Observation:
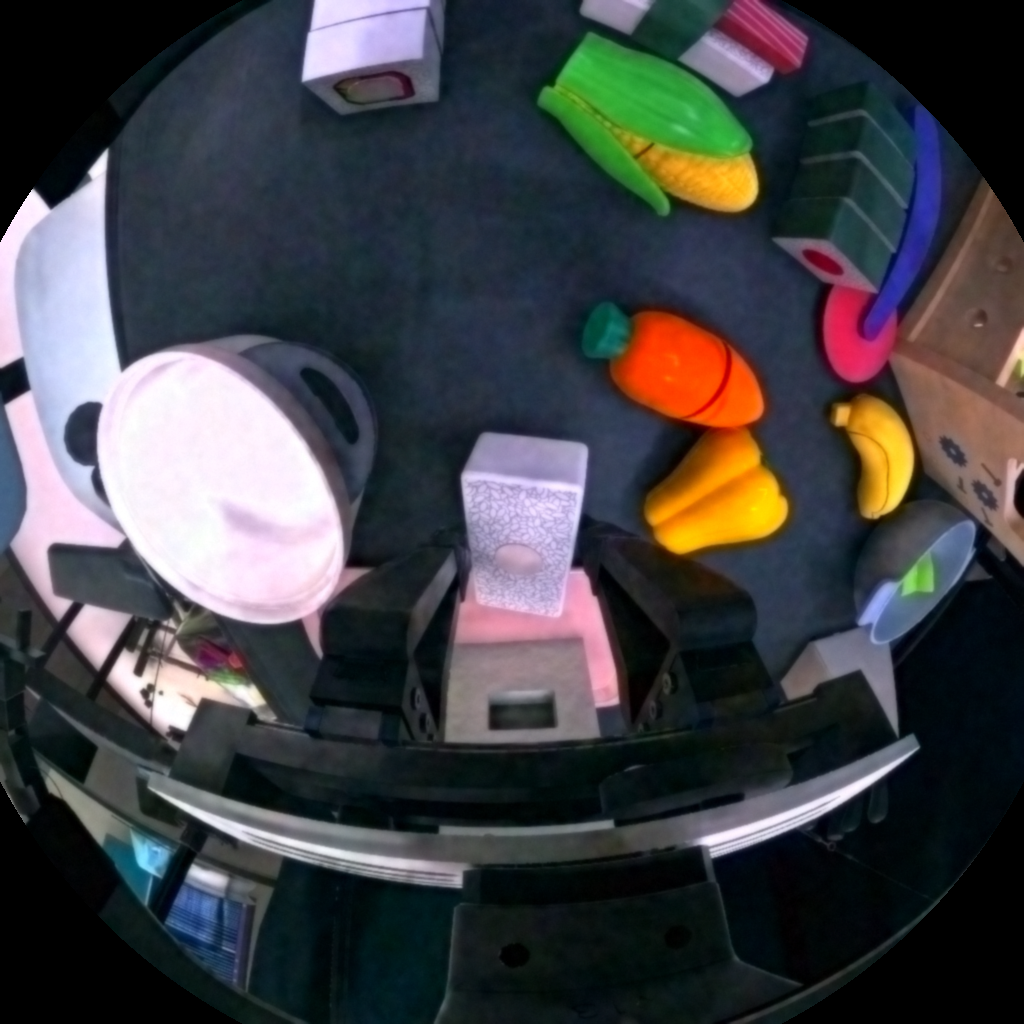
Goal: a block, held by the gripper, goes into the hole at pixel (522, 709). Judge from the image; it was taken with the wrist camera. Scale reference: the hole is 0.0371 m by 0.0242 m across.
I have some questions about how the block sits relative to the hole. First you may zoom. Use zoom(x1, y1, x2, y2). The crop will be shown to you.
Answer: zoom(300, 420, 770, 890)
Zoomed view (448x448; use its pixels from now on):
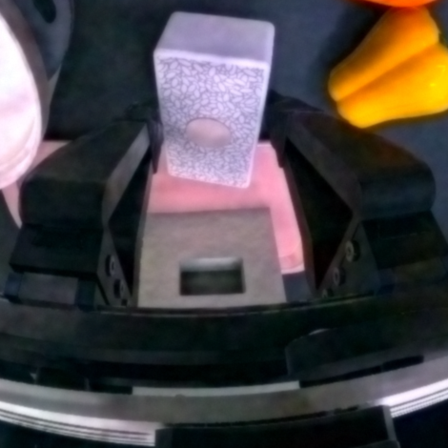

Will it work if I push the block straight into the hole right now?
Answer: Not yet. Swing the block's back end 10.2 deg away from the viewer, pivoting on its leading end. Roll it 13.2 deg anticlockwise, as seen from its back end. Shift the block 18.6 mm toward the viewer. Then push it straight in.

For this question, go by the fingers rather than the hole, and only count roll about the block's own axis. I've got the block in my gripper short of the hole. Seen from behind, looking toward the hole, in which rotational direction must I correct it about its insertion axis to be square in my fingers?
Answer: Counter-clockwise

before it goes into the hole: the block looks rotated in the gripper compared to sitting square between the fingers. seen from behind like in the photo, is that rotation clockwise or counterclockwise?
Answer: clockwise

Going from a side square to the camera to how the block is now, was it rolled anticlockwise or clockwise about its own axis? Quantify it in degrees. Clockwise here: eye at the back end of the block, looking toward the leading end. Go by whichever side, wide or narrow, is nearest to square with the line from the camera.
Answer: Clockwise, 9.6 deg
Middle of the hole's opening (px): (211, 276)
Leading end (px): (212, 161)
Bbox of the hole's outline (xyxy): [178, 256, 246, 295]
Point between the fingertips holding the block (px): (213, 100)
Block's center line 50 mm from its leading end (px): (214, 81)
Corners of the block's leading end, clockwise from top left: (181, 136), (254, 147), (247, 189), (168, 176)
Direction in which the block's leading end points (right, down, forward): [0.01, 0.71, 0.70]
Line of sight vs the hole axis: 27.0 deg
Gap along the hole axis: 75.9 mm
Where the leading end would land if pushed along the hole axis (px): (211, 249)
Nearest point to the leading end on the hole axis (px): (212, 193)
